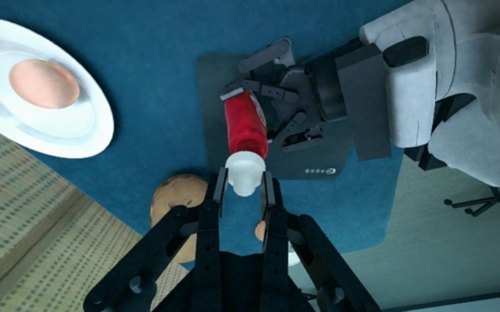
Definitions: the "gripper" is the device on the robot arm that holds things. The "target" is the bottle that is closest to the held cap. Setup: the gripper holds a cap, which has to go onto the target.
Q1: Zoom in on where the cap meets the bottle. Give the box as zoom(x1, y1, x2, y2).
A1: zoom(200, 100, 300, 200)
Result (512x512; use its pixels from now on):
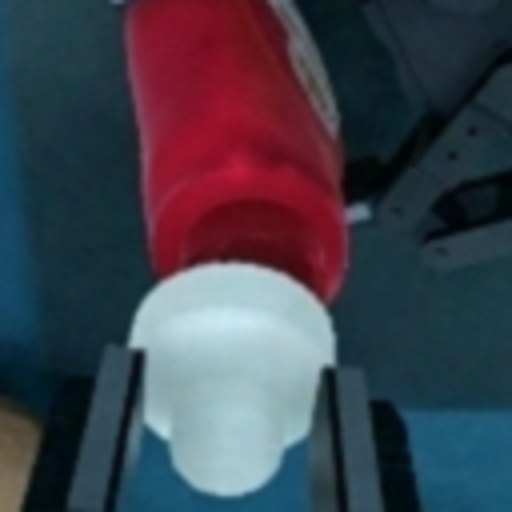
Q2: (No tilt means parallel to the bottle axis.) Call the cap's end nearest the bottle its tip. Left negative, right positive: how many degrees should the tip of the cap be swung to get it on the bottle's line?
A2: -4°
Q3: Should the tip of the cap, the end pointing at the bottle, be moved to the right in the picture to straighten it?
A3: No
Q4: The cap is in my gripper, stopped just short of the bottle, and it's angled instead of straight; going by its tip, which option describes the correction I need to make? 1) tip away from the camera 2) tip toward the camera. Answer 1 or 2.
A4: 1
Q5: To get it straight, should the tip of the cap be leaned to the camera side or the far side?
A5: Lean it 3° to the far side.
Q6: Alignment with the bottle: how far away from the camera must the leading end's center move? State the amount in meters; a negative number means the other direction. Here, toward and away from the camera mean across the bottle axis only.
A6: -0.0026
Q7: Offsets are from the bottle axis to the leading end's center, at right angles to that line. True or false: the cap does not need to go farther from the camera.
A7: True
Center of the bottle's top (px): (253, 293)
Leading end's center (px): (233, 341)
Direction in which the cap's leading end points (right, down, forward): [0.02, -0.63, 0.78]
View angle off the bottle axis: 36°
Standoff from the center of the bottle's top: 0.0118 m
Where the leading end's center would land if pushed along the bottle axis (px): (231, 305)
